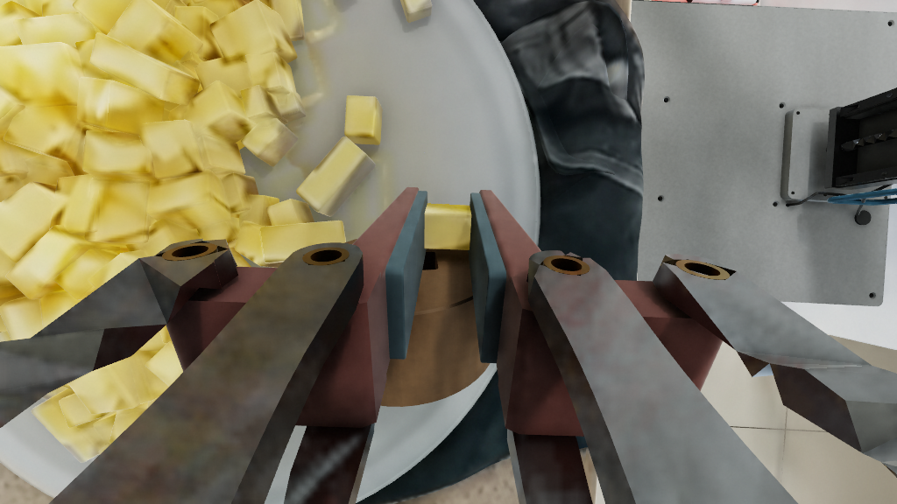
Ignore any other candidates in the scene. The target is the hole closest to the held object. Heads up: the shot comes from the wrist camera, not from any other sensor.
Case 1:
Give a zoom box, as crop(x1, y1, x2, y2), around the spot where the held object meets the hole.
crop(340, 120, 590, 370)
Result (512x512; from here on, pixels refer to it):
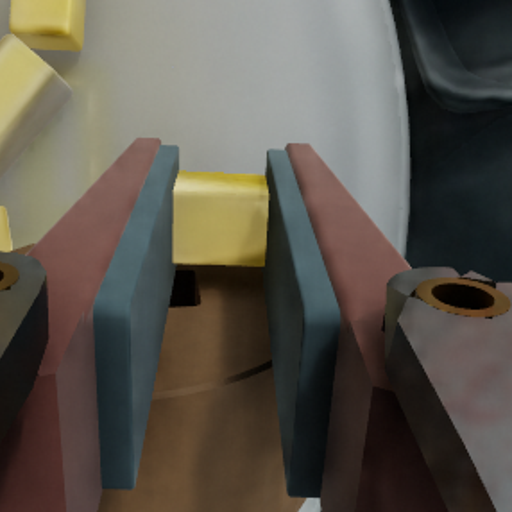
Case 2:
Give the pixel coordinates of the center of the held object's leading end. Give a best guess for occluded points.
(213, 252)
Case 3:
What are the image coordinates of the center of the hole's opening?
(132, 289)
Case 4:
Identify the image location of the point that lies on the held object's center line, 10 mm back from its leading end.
(217, 192)
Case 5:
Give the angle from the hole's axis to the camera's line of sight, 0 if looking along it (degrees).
66 degrees
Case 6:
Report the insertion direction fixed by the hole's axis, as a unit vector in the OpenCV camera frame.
[0.00, 0.92, 0.39]
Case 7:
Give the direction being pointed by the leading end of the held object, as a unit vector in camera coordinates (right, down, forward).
[-0.08, 0.93, 0.37]
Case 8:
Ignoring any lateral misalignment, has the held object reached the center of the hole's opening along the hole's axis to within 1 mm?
No
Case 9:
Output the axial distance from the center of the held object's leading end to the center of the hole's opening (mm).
5.2 mm
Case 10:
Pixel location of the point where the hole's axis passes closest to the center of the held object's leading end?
(131, 259)
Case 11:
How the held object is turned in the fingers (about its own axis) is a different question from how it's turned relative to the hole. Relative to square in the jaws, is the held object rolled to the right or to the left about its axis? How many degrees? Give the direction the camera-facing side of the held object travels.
Right, 7 degrees
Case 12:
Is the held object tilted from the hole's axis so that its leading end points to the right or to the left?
Left
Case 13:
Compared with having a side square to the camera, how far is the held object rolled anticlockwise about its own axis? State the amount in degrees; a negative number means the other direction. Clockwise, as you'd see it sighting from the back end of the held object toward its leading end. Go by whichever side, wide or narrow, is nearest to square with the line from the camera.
+7
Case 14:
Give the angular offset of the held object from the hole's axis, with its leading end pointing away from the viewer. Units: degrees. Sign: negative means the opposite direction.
-1
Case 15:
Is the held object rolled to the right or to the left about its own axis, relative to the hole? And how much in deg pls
0 degrees
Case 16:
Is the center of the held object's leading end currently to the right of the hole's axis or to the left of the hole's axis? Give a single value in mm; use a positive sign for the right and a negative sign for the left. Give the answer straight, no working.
+13.2
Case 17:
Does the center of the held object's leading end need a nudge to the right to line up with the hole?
No
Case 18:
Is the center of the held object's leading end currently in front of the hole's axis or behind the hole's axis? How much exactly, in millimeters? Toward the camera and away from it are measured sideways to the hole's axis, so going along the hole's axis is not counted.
Behind, 2.2 mm
